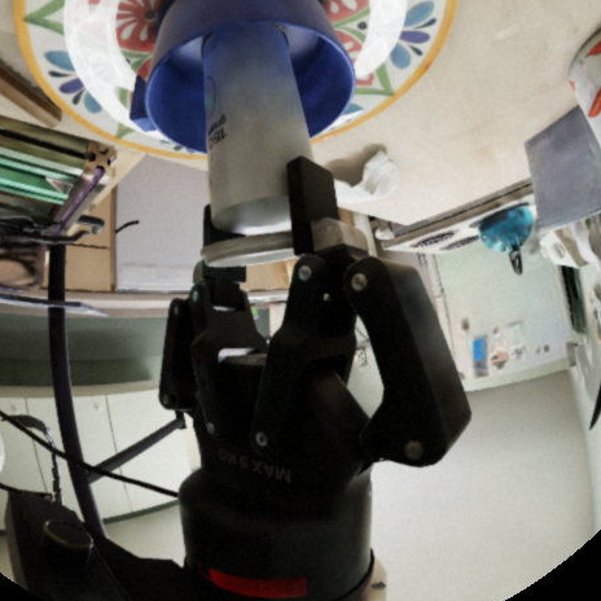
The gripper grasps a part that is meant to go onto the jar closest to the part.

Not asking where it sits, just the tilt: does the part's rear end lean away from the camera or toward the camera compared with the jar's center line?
Away
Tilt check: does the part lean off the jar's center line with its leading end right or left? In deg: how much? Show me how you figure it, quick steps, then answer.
Leading end at (261, 244)
10 mm back along its center line: (265, 268)
If it were straight, that would be at (264, 268)
The difference has a component of 0.3 px right
At about 2.48 px/mm, that's 0.3 / 2.48 = 0.1 mm
Its rear end leans asin(0.1 / 10) = 1° that way, so its leading end points left
Answer: Left, 1 degree
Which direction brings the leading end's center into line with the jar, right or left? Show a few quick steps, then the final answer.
Leading end at (261, 244), jar at (269, 218)
Gap along the axis ≈ 12.1 mm
Pushed straight on, it lands at (257, 216)
Its miss has a component of 10.8 px left
Scale that way ≈ 2.34 px/mm
Offset = 10.8 / 2.34 = 4.6 mm
Answer: Right
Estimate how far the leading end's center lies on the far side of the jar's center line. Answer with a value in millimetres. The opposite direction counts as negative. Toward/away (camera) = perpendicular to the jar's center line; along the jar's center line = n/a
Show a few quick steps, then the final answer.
Leading end at (261, 244), jar at (269, 218)
Gap along the axis ≈ 12.1 mm
Pushed straight on, it lands at (257, 216)
Its miss has a component of 3.1 px toward the camera
Scale that way ≈ 0.72 px/mm
Offset = 3.1 / 0.72 = 4.3 mm
Answer: -4.3
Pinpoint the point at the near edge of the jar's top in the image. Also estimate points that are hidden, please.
(267, 197)
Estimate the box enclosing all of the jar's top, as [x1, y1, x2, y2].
[212, 196, 325, 234]
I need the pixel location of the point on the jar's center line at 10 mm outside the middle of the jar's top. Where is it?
(272, 240)
